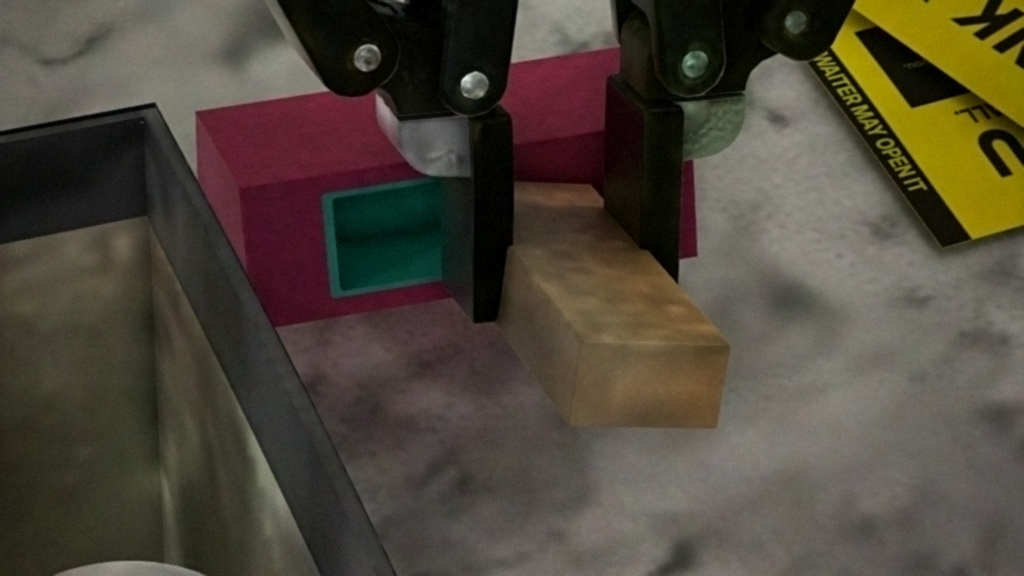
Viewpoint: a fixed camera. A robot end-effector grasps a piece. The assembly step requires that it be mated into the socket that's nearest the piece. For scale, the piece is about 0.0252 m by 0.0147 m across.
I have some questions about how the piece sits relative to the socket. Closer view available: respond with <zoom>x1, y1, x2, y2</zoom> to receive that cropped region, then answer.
<zoom>240, 0, 790, 550</zoom>
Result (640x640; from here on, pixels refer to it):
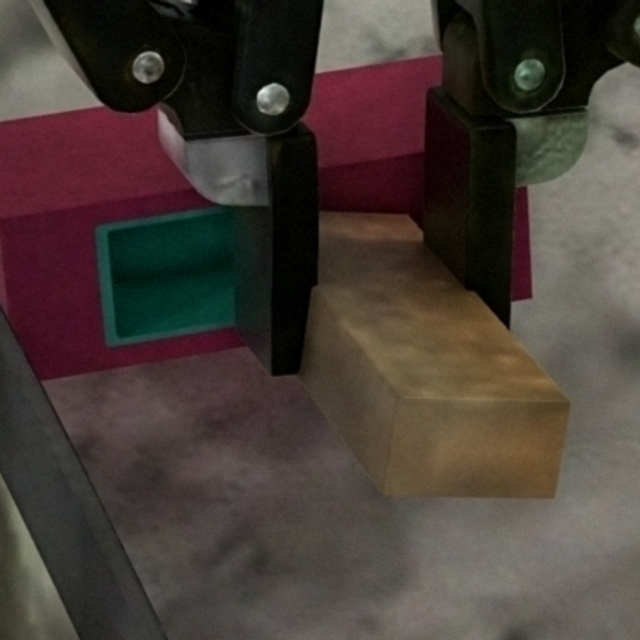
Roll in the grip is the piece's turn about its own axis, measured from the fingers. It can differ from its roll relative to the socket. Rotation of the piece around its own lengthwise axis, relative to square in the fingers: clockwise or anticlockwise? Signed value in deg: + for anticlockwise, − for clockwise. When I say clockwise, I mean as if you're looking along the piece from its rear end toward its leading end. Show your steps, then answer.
Across its leading end, its midline runs from (245, 252) to (401, 258)
Square in the fingers, that would run from (244, 262) to (402, 248)
So it's rolled about 8° clockwise
Answer: -8
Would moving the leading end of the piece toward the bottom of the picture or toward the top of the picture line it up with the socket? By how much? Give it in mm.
down, 0.7 mm
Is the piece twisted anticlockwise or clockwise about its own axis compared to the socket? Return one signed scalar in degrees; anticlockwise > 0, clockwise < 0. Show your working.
Across its leading end, its midline runs from (245, 252) to (401, 258)
Matched to the socket, that would run from (244, 268) to (402, 242)
So it's rolled about 12° clockwise
Answer: -12
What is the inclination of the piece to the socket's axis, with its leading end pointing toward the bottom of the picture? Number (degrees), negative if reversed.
-1
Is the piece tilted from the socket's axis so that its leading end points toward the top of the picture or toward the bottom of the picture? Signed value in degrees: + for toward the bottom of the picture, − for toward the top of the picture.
-1
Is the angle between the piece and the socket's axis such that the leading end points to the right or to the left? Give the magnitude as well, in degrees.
0 degrees
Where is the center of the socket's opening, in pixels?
(202, 270)
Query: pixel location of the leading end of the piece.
(324, 255)
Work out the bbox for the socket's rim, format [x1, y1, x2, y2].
[106, 202, 295, 339]
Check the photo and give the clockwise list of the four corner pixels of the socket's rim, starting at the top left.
(106, 231), (287, 202), (295, 309), (116, 339)
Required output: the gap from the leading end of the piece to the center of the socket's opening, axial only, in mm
0.5 mm
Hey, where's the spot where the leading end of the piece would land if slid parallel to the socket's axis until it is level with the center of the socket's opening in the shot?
(323, 254)
